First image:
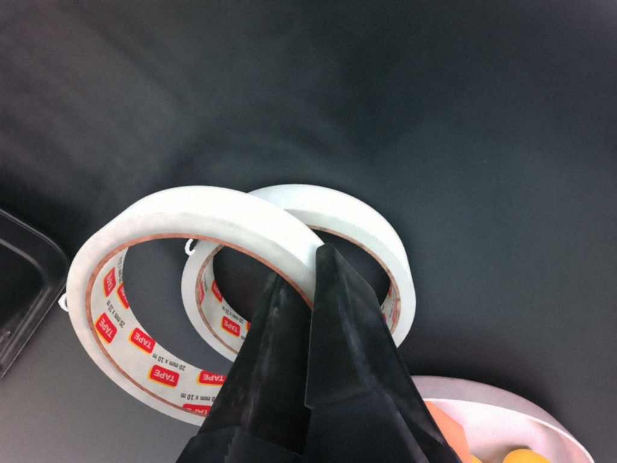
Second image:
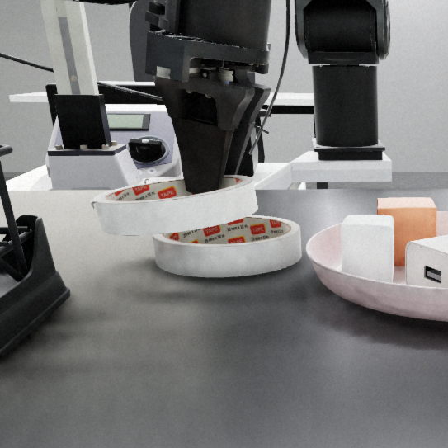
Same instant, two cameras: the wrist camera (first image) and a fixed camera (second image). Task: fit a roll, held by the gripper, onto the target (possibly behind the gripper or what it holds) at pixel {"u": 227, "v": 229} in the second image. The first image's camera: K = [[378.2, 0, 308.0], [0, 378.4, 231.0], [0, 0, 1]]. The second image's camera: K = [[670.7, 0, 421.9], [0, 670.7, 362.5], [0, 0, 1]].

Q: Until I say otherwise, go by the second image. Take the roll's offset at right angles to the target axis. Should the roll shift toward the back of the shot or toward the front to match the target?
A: Toward the back

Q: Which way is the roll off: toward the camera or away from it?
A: Toward the camera, 4.8 mm.

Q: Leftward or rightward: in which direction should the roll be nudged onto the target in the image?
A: Rightward

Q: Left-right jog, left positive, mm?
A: -26.3 mm

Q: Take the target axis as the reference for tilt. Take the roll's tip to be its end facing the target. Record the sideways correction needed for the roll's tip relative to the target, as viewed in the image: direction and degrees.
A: Left, 6°

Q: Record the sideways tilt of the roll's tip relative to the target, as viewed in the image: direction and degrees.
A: Right, 6°

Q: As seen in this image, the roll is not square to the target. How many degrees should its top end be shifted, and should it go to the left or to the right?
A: 6 degrees, to the right
